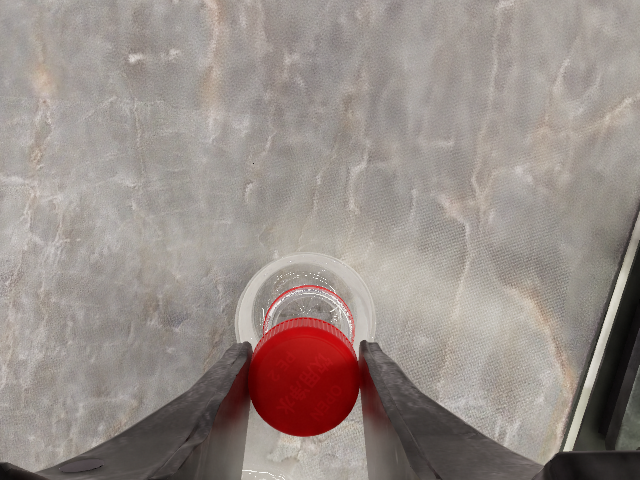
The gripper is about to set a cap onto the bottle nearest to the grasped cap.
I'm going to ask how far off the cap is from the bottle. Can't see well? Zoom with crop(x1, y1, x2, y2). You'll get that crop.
crop(180, 250, 410, 480)
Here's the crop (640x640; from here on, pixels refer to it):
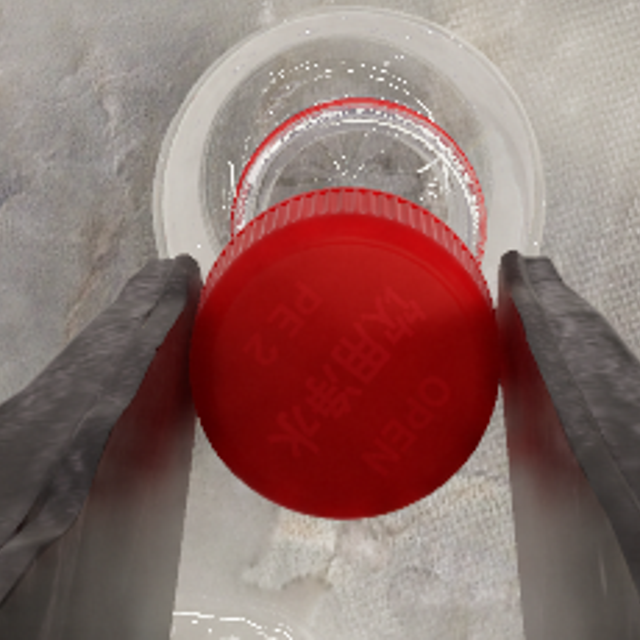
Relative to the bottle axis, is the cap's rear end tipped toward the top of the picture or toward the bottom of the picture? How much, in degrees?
Down, 9°
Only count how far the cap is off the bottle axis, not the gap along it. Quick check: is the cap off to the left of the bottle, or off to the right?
It's off to the left.
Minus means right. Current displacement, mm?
1.6 mm
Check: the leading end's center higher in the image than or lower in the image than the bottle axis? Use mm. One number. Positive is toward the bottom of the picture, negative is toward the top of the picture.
+8.8
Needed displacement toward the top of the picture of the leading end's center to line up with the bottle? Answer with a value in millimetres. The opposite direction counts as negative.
+8.8
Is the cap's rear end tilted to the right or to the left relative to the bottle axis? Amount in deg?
Left, 1°
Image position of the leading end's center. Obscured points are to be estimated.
[345, 335]
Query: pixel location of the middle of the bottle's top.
[360, 233]
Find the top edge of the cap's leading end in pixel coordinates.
[346, 186]
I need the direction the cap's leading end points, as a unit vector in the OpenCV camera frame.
[-0.03, -0.06, 1.00]
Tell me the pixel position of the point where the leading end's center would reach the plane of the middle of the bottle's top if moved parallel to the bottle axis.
[344, 320]
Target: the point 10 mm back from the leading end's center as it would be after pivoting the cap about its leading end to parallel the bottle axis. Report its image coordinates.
[347, 350]
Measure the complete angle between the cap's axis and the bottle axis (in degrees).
9°
